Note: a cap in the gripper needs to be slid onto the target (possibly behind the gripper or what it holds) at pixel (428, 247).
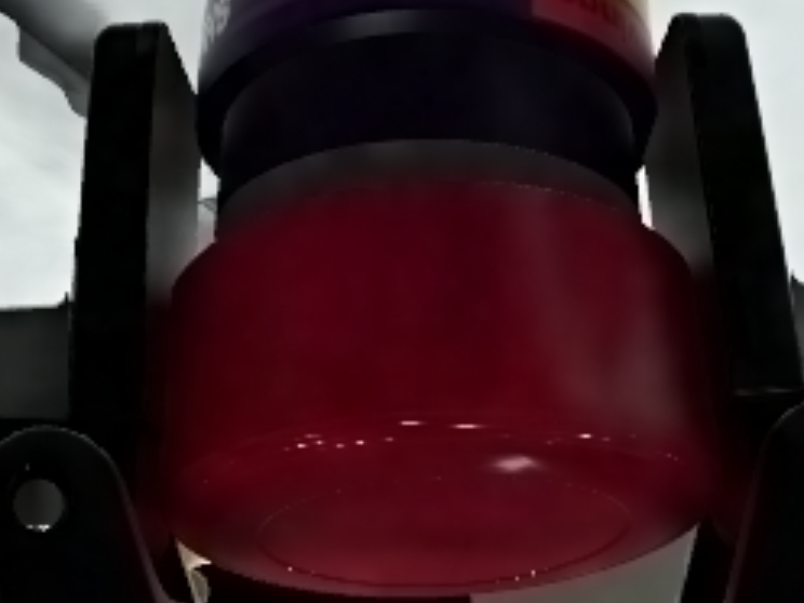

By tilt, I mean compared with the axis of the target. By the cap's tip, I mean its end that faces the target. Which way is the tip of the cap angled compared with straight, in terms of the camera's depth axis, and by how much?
Away from the camera, 6°
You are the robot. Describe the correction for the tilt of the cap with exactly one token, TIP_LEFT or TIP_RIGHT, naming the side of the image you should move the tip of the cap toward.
TIP_RIGHT
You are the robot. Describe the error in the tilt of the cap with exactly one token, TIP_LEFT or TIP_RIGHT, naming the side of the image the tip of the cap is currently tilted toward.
TIP_LEFT
